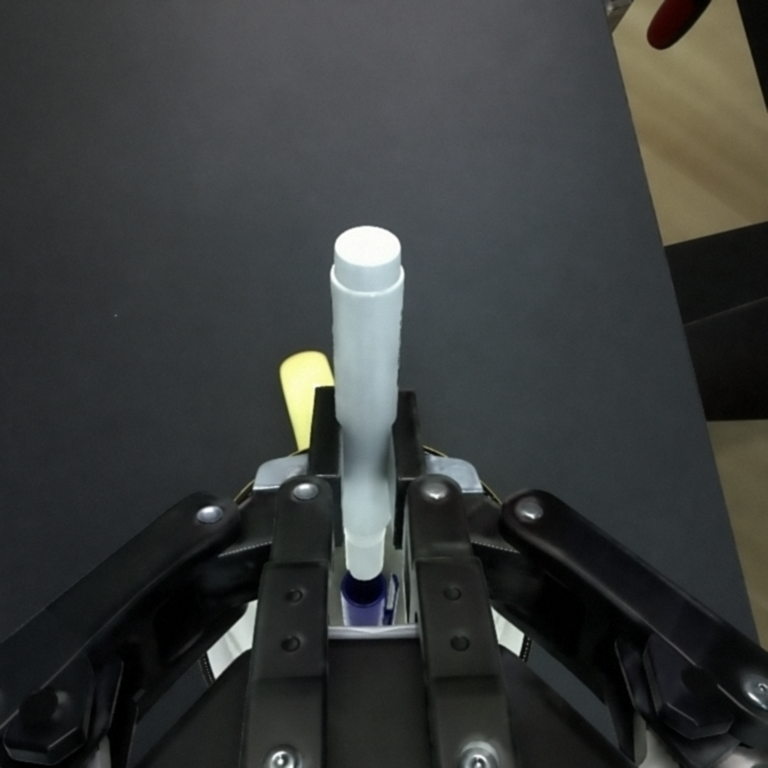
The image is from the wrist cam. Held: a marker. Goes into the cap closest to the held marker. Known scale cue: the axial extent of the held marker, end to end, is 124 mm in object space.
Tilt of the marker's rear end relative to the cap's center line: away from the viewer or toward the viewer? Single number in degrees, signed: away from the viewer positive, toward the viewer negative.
-1
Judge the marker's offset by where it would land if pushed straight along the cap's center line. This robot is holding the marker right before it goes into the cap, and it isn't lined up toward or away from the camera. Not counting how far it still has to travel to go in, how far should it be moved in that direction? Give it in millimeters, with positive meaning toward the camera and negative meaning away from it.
-1.9 mm
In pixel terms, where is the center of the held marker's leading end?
[364, 563]
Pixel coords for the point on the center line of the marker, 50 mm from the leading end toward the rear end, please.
[365, 471]
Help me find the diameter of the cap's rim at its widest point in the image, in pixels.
39 px
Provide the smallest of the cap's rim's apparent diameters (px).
35 px
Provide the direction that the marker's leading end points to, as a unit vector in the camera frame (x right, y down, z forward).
[-0.03, 0.68, 0.73]
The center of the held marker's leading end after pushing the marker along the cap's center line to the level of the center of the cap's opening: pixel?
[364, 591]
